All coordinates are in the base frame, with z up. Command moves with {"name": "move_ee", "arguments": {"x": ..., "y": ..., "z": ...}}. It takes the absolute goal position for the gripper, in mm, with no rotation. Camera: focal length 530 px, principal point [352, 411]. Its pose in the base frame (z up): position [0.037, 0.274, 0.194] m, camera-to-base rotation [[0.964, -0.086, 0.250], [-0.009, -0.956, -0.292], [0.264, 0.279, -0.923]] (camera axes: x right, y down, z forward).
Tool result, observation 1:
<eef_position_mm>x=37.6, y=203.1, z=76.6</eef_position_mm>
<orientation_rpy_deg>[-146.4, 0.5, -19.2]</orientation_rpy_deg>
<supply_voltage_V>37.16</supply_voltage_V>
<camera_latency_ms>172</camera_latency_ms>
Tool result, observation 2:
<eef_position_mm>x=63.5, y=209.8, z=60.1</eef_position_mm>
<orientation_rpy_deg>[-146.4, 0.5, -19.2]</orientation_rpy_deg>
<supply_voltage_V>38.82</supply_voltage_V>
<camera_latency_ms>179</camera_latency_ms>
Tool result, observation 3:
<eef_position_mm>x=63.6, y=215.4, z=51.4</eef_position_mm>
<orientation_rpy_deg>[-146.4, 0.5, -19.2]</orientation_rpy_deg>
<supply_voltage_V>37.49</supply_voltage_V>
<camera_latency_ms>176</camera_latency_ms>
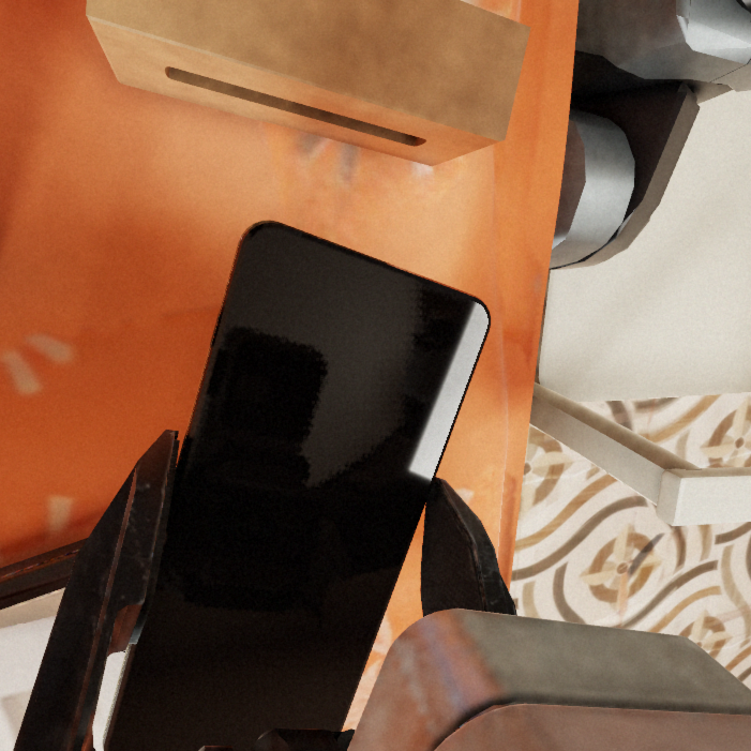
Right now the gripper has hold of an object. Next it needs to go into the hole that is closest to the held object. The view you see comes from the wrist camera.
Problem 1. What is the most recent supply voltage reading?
37.49 V

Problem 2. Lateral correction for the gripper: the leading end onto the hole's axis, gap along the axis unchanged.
{"name": "move_ee", "arguments": {"x": 42.4, "y": 219.6, "z": 20.6}}

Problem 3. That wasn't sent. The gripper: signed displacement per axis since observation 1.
x=26.0, y=12.3, z=-25.2
